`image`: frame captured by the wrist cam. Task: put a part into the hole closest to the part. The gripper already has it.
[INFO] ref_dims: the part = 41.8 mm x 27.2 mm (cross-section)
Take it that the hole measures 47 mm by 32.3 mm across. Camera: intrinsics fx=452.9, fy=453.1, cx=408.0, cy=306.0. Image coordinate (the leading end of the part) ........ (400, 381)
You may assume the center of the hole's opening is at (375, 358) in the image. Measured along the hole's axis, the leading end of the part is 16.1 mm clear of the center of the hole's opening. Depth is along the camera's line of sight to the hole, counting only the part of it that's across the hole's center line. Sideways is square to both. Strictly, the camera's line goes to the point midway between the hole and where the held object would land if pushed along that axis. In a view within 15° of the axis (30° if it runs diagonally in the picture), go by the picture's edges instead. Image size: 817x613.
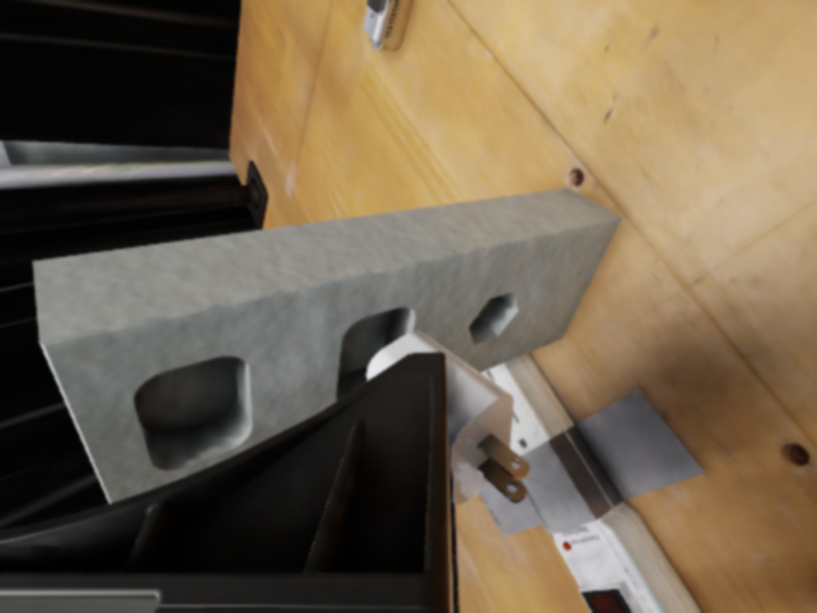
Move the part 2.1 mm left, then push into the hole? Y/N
No. Tilt the part's rear end 9.2° left and 4.4° away from the camera, pivoting on its leading end. Twist it 12.7° clockwise, as seen from its rear end. Then make that move, and push it straight in.

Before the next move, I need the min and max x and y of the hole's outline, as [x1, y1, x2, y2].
[336, 307, 415, 403]

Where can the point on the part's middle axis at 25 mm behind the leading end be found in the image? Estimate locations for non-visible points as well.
(447, 421)

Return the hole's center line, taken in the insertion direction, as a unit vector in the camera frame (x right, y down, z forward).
[-0.55, -0.58, 0.61]

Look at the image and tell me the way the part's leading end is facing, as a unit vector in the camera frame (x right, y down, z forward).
[-0.64, -0.43, 0.64]

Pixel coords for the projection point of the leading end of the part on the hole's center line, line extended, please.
(397, 385)

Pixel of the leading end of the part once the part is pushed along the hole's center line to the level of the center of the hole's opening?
(379, 354)
